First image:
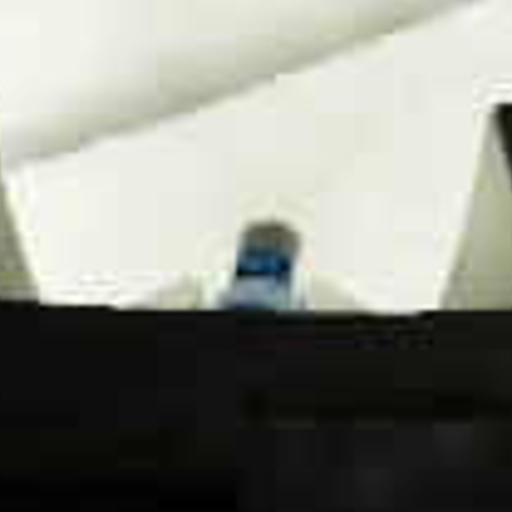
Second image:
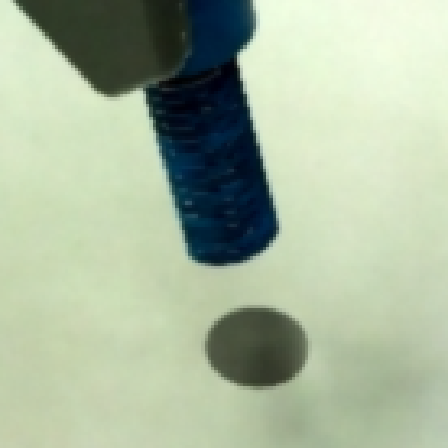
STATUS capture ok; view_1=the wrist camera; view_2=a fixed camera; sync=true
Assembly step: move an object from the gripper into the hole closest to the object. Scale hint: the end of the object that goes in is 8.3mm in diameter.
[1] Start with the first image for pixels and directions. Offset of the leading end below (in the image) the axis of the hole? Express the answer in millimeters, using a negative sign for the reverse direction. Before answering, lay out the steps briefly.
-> Leading end at [263, 272], hole at [268, 247]
Gap along the axis ≈ 10.9 mm
Pushed straight in, it lands at [264, 271]
Its miss has a component of 24.0 px down in the image
Scale that way ≈ 6.79 px/mm
Offset = 24.0 / 6.79 = 3.5 mm
Final answer: 3.5
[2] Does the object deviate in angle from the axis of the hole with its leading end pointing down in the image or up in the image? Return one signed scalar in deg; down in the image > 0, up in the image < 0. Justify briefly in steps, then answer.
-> Leading end at [263, 272]
10 mm back along its center line: [260, 297]
If it were straight, that would be at [262, 273]
The difference has a component of 24.2 px down in the image
At about 7.57 px/mm, that's 24.2 / 7.57 = 3.2 mm
Its tail end leans asin(3.2 / 10) = 19° that way, so its leading end points up in the image
Final answer: -19
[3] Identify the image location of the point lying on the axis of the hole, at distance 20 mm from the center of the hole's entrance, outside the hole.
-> [267, 246]
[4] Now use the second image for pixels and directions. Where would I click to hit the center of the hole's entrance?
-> [257, 346]
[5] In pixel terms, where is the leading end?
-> [233, 239]
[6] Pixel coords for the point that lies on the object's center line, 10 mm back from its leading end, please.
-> [209, 143]
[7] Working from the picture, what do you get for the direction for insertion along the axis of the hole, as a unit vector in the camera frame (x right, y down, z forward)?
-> [-0.01, 0.67, 0.74]
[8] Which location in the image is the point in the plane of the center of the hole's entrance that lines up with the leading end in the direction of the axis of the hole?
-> [231, 322]
